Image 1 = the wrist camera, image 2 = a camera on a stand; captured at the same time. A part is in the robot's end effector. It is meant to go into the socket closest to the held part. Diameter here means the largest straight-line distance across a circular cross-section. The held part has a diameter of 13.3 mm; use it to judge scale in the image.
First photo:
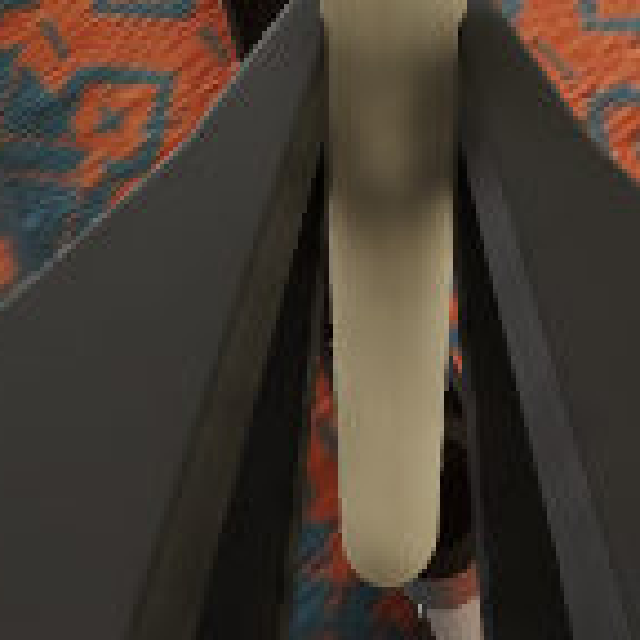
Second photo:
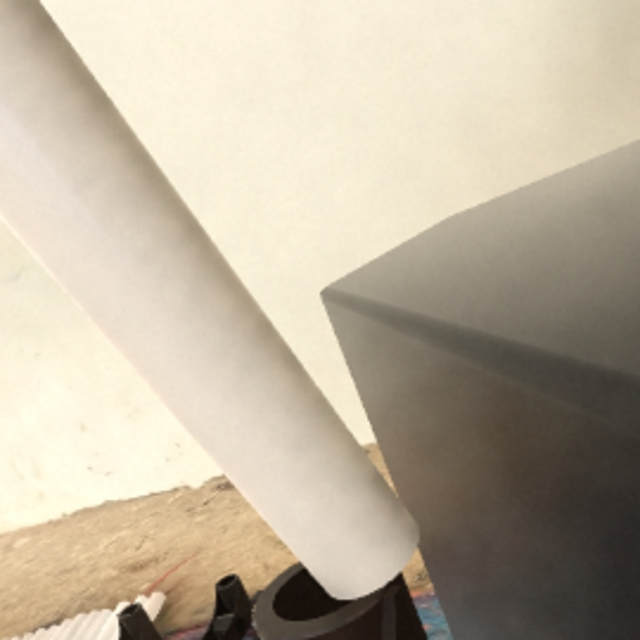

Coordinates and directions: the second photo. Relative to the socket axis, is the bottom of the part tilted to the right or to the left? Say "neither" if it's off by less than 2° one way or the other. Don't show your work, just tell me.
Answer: Right
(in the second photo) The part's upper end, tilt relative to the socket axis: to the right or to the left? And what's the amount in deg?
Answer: Left, 13.2°
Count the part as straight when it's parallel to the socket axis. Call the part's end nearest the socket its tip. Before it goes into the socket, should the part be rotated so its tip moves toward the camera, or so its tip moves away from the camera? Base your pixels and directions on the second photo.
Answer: It should be rotated so its tip moves toward the camera.
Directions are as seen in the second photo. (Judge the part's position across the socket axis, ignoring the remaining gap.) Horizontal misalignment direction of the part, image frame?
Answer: right
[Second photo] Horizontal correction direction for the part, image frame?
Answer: left
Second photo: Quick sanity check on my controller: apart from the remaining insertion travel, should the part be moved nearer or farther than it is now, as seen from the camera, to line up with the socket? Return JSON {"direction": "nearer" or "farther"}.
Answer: {"direction": "farther"}
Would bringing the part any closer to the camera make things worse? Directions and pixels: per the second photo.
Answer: Yes
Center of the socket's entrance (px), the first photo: x=433, y=491
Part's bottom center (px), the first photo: x=389, y=527
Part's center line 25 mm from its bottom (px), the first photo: x=390, y=435
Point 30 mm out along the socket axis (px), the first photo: x=422, y=440
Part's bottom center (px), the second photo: x=371, y=555
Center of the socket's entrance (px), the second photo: x=323, y=586
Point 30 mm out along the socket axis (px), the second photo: x=217, y=362
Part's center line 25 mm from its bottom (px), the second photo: x=239, y=390
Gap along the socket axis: 2.9 mm
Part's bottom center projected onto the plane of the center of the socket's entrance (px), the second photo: x=379, y=575
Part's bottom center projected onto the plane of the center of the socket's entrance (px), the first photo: x=391, y=531
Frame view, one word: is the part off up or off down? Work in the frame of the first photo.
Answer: down
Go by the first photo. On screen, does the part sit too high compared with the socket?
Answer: No
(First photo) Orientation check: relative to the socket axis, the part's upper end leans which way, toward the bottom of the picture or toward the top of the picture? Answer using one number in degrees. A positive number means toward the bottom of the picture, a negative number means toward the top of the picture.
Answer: -12.9
